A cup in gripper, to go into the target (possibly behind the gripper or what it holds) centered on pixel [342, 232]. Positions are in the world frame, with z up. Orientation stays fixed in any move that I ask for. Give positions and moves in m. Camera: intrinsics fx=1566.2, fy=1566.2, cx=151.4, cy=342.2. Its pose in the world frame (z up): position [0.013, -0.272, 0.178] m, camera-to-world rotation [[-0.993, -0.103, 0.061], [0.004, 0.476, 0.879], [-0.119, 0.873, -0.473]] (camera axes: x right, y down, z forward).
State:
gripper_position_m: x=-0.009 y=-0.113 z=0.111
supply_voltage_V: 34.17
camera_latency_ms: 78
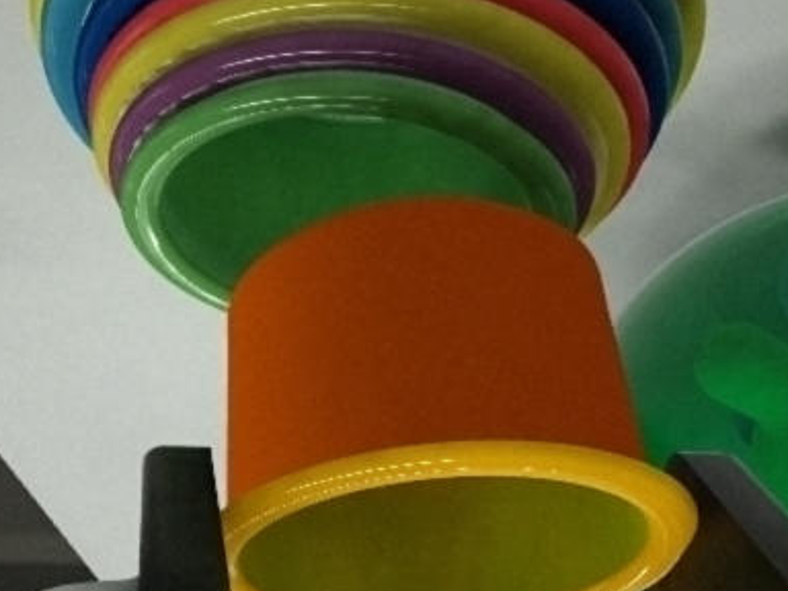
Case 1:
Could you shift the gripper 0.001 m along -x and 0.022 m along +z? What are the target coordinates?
x=-0.010 y=-0.113 z=0.133

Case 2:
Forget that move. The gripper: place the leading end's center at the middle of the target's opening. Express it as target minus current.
x=0.008 y=0.007 z=-0.011
